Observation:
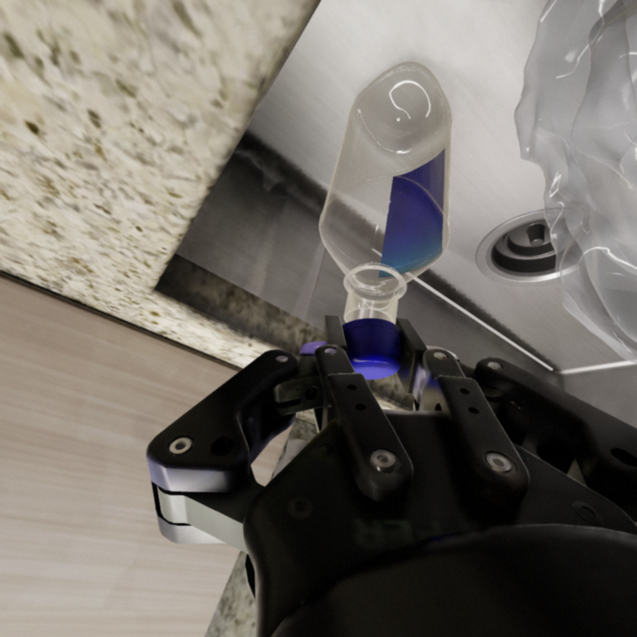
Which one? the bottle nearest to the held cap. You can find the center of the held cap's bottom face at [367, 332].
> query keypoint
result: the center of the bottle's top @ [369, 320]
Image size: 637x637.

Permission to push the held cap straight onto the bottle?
Not yet. Swing the held cap's rear end 11 deg left, pivoting on its leading end. Move the held cap 3.4 mm closer to the camera. Then push it straight on.

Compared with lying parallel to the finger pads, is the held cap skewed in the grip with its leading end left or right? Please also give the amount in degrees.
0 deg

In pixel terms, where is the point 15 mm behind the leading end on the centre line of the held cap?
[369, 361]

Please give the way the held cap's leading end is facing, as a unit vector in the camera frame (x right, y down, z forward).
[0.01, -0.87, 0.49]

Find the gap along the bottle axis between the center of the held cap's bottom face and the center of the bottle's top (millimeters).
4.9 mm

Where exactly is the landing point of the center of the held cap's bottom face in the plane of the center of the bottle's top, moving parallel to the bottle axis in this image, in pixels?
[368, 324]

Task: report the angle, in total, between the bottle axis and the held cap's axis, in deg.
11 deg
